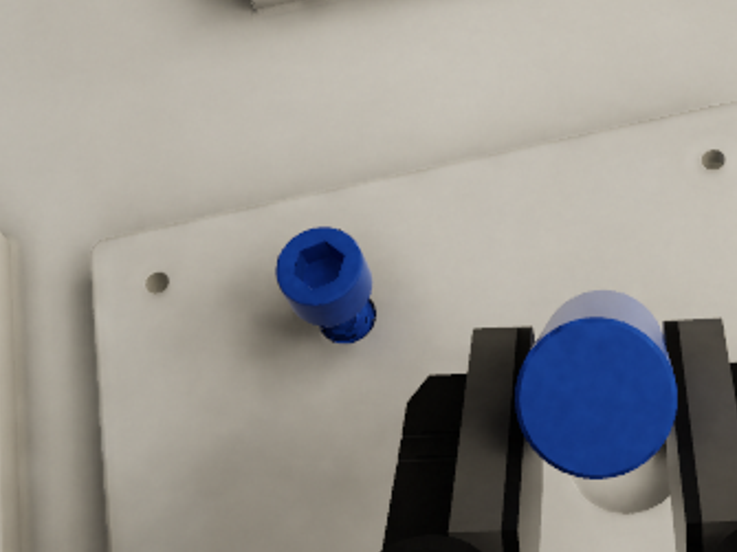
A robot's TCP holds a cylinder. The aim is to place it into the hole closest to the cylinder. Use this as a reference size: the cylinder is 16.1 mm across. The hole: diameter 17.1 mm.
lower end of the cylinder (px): (602, 352)
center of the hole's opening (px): (627, 456)
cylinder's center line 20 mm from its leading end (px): (600, 368)
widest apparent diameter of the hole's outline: 117 px
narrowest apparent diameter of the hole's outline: 111 px
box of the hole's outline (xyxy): [569, 400, 685, 513]
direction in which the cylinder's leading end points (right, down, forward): [0.01, 0.00, 1.00]
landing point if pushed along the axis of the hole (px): (622, 446)
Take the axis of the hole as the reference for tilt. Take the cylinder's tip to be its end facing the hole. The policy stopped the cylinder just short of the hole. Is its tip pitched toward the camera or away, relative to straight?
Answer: Its tip is pitched away from the camera.
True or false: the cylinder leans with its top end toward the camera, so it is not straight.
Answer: True
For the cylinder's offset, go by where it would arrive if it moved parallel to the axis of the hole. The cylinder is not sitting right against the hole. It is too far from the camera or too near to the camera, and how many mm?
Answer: Too far from the camera, by 1.6 mm.
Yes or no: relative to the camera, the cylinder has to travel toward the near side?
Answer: Yes
